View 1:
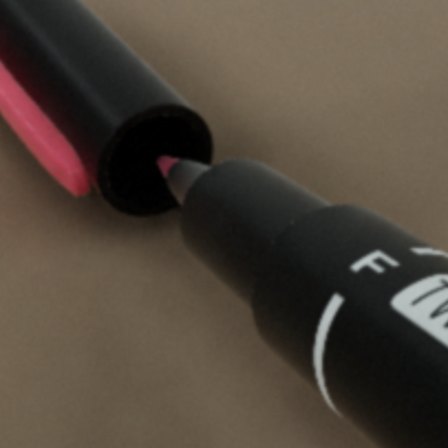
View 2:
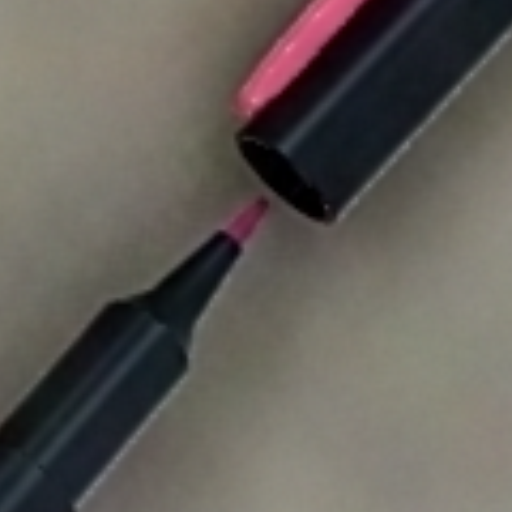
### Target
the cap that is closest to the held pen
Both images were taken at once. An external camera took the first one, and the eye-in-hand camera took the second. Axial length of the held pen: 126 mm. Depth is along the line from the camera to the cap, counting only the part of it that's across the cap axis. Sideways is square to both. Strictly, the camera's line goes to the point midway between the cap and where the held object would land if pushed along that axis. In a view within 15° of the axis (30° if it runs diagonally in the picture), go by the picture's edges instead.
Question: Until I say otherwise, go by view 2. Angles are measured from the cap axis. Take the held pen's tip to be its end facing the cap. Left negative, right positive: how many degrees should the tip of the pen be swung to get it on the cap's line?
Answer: 2°
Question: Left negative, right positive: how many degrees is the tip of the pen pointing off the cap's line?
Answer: -2°
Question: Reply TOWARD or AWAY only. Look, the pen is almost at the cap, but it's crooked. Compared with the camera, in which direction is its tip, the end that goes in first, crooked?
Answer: AWAY
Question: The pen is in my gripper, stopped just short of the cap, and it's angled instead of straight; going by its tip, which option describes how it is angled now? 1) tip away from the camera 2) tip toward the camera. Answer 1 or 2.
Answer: 1
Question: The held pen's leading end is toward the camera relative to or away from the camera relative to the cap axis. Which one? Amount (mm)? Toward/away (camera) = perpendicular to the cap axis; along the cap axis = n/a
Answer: 1.9 mm toward
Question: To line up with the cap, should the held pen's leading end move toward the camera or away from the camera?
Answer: away
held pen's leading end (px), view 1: (161, 160)
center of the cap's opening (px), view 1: (157, 162)
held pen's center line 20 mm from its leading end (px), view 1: (259, 233)
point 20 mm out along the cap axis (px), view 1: (270, 291)
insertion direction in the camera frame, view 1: [-0.42, -0.45, 0.79]
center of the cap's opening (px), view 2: (283, 179)
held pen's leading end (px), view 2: (266, 199)
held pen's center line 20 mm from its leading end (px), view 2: (112, 378)
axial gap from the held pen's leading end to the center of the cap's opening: 2.6 mm
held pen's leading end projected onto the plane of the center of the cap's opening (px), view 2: (288, 175)
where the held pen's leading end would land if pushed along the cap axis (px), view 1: (148, 146)
